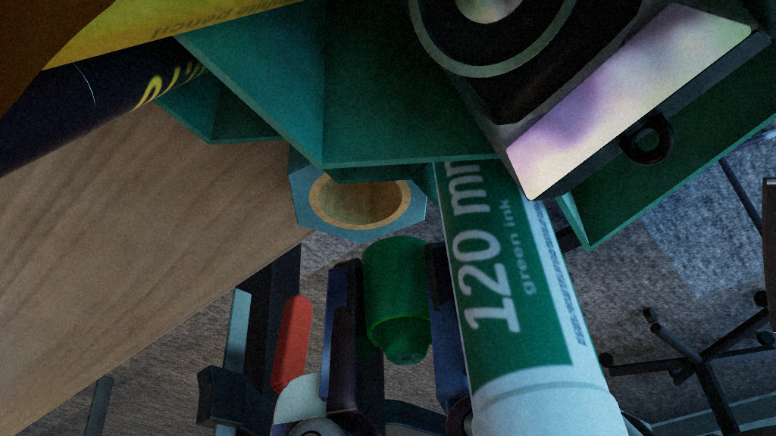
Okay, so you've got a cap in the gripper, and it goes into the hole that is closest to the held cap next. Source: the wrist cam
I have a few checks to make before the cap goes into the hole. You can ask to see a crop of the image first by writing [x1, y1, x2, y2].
[210, 120, 500, 410]
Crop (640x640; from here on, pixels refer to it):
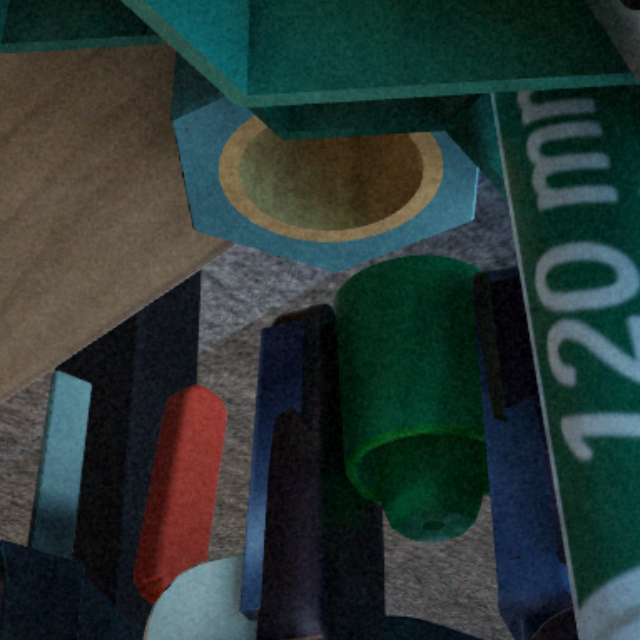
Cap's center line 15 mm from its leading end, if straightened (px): (426, 422)
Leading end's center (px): (416, 305)

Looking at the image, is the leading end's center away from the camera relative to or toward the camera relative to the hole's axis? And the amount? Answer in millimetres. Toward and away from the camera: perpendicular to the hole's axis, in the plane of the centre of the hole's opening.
Away, 7.9 mm

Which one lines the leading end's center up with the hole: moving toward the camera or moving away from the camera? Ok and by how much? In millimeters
Toward, 7.9 mm
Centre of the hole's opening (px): (331, 173)

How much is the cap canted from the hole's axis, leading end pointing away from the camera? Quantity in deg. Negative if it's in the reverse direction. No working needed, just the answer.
1

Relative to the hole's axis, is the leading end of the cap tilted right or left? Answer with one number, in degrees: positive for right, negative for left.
0

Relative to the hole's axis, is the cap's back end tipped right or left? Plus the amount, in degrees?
0 degrees

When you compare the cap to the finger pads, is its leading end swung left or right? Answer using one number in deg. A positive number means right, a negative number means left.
-1
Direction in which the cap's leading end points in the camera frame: [-0.05, -0.77, 0.64]
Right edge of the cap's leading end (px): (500, 300)
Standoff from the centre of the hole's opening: 13.6 mm
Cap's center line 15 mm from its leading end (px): (425, 421)

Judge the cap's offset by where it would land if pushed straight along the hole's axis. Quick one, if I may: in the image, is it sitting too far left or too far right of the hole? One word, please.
right

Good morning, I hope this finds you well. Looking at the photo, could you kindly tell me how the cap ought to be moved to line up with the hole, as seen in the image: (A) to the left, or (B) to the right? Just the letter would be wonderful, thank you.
A
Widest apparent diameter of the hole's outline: 184 px
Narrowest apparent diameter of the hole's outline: 120 px
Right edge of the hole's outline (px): (423, 168)
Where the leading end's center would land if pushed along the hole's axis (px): (409, 212)
